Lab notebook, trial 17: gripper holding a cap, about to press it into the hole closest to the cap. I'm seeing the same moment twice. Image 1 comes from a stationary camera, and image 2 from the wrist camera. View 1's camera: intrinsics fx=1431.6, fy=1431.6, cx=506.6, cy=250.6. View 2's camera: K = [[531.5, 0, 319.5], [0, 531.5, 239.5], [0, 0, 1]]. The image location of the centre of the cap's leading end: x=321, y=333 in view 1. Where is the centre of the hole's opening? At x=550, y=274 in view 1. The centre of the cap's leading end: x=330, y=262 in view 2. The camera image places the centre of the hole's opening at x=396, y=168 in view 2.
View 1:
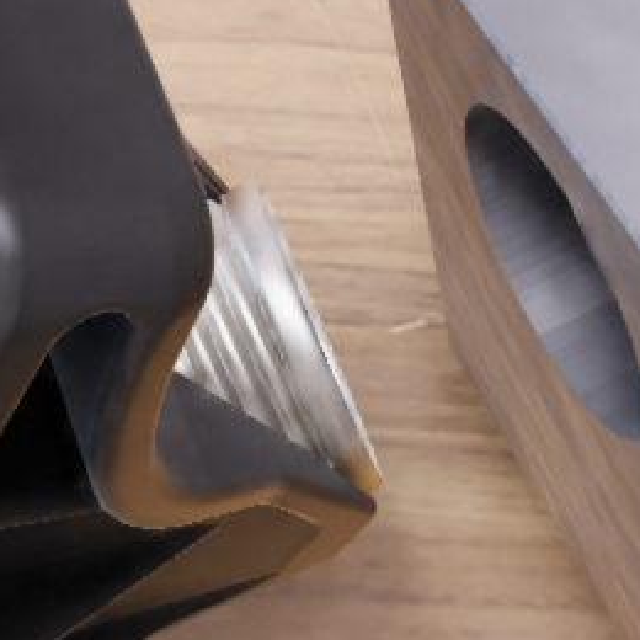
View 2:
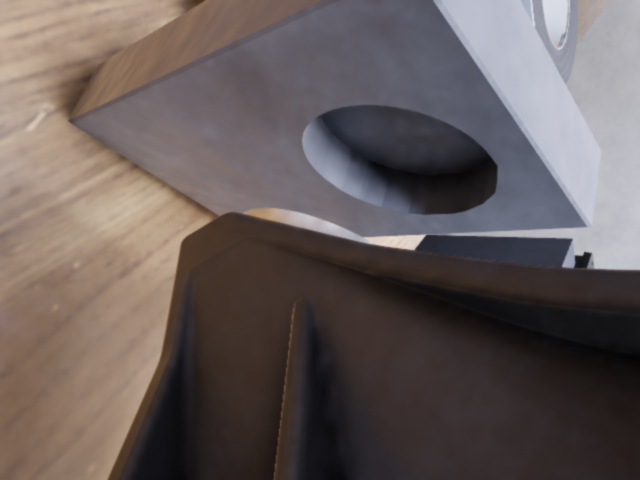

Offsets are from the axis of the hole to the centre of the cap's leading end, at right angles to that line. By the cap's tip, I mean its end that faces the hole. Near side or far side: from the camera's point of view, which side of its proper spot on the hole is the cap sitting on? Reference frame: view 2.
Near side
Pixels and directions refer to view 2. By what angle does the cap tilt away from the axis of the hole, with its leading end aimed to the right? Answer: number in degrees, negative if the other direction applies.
7
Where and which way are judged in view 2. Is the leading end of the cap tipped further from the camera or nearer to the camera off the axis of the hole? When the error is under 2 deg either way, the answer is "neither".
neither
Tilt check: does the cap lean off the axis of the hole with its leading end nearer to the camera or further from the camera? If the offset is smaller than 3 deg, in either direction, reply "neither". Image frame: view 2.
neither
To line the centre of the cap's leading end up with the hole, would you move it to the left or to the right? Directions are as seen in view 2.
right
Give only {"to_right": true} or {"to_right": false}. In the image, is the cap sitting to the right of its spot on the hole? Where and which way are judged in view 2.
{"to_right": false}
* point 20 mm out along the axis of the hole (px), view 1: x=400, y=346
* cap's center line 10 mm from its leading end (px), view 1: x=243, y=365
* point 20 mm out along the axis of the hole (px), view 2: x=374, y=248
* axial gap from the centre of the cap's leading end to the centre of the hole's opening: 27 mm
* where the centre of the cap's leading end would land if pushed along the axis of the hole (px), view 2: x=364, y=149
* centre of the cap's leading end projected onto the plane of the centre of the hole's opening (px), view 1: x=518, y=239
